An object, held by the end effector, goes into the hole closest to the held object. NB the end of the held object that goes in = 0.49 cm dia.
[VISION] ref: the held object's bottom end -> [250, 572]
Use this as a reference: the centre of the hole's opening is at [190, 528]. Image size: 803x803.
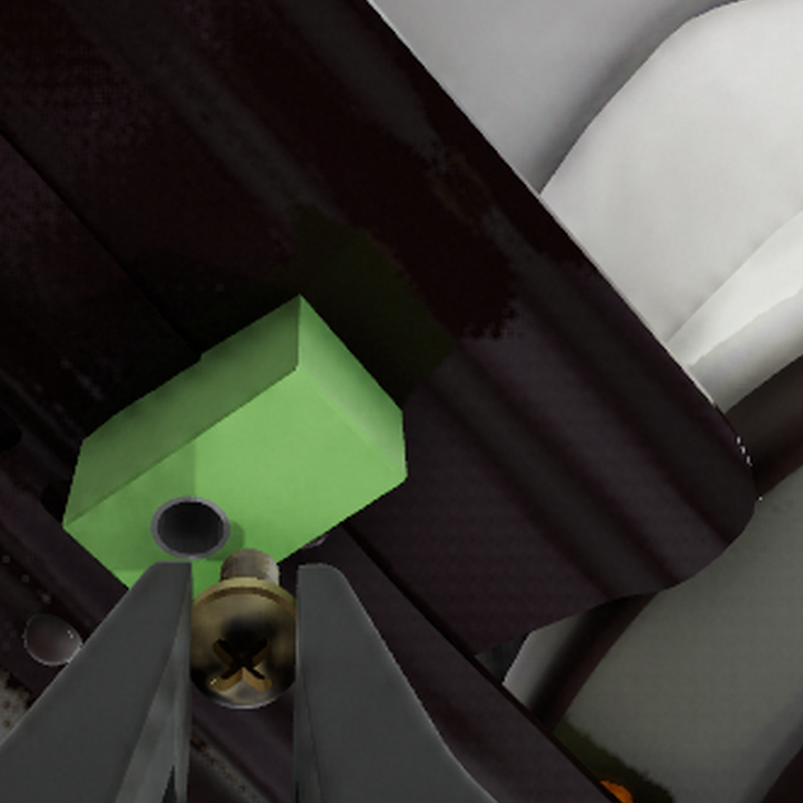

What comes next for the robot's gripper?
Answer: Swing the object's rear end 10° away from the viewer, pivoting on its leading end. Move the object 5.4 mm to the left and 1.7 mm toward the viewer. Then push it straight in.

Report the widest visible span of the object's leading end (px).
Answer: 59

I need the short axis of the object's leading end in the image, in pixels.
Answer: 52

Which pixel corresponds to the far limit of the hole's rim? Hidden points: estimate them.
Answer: [188, 554]

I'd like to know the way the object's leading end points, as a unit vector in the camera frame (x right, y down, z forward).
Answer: [-0.02, -0.25, 0.97]

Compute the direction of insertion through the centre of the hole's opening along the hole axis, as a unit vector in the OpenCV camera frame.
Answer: [-0.02, -0.40, 0.92]

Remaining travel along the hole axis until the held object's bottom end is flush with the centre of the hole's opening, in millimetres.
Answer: 2.9 mm

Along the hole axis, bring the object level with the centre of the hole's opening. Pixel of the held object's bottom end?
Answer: [251, 548]

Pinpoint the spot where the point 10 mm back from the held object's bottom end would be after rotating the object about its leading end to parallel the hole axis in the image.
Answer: [244, 660]

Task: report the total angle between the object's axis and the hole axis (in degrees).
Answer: 10

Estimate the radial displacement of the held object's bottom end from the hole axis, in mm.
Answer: 5.6
